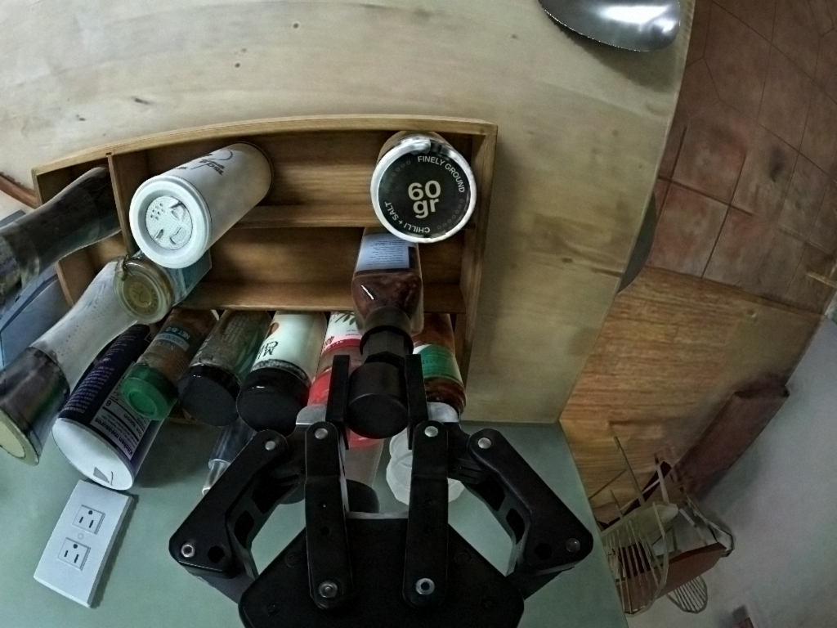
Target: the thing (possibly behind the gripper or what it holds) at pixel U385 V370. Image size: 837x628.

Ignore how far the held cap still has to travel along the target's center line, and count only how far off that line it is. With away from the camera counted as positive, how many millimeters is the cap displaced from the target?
4.1 mm
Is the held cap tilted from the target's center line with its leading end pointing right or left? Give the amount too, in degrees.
Left, 2°
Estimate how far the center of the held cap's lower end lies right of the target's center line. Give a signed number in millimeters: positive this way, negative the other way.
-3.0
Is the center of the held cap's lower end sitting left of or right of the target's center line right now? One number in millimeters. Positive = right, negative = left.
-3.0
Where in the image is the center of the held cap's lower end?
[377, 385]
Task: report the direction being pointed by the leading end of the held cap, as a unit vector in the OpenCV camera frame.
[-0.08, -0.51, 0.86]
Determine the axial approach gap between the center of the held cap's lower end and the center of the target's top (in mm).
5.6 mm
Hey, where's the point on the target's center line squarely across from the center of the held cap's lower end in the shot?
[384, 378]
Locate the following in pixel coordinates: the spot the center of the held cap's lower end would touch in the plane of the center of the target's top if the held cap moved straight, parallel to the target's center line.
[377, 376]
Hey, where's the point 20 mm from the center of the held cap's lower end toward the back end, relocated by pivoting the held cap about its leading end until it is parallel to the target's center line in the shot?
[375, 418]
